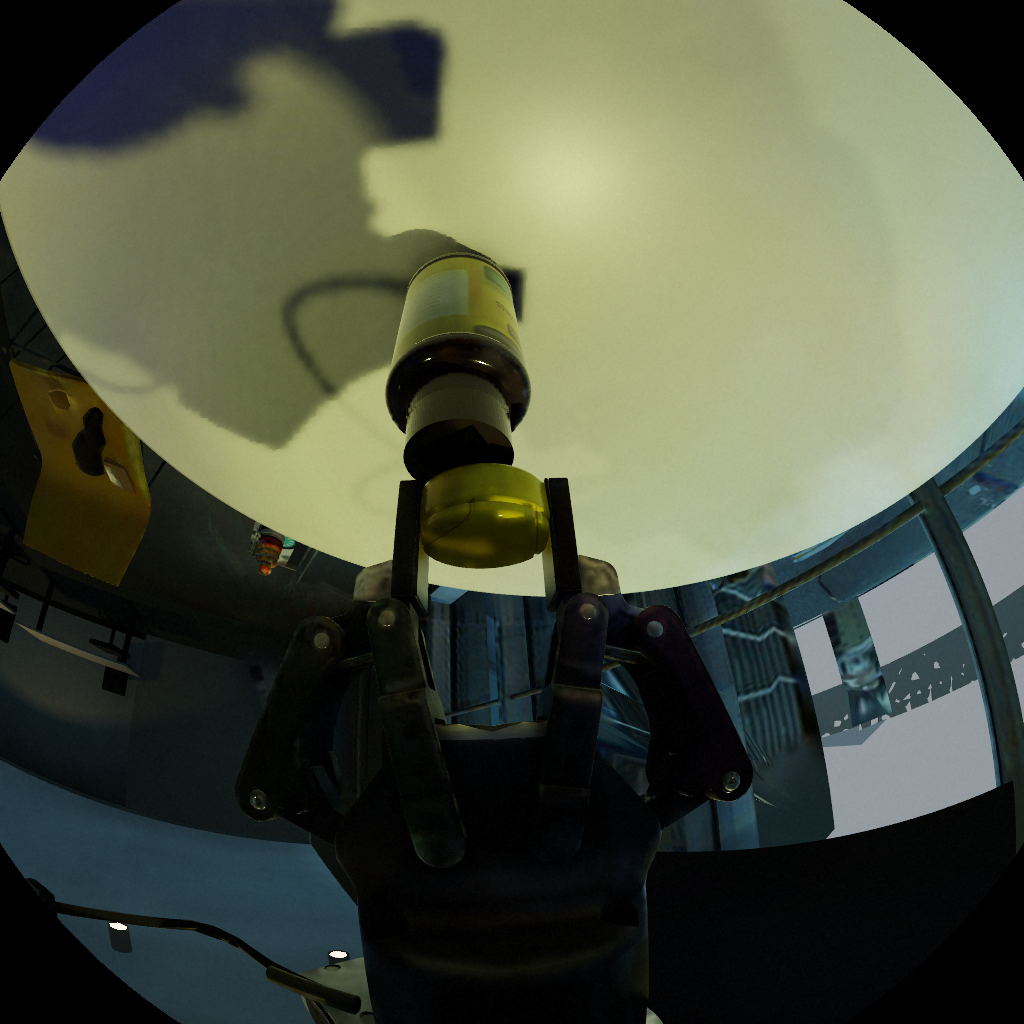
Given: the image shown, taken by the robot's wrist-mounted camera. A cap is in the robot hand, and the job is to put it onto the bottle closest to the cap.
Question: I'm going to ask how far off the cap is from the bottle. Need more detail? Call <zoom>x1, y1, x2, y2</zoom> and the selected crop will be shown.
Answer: <zoom>340, 370, 610, 640</zoom>
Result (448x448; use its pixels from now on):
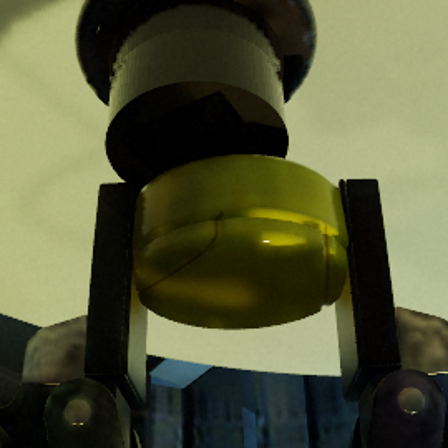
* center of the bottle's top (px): [196, 149]
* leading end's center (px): [238, 215]
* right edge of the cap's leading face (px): [342, 213]
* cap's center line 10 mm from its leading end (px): [240, 262]
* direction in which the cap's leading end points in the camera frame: [-0.07, -0.88, 0.48]
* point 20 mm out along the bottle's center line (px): [197, 242]
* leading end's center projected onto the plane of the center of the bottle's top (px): [237, 195]

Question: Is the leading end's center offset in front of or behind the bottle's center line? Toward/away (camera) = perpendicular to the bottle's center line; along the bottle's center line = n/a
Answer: behind

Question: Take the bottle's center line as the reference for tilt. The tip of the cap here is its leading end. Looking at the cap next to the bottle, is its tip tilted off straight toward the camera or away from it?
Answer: Its tip is tilted off toward the camera.

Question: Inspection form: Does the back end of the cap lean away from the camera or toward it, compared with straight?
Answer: The back end leans 5° away from the camera.
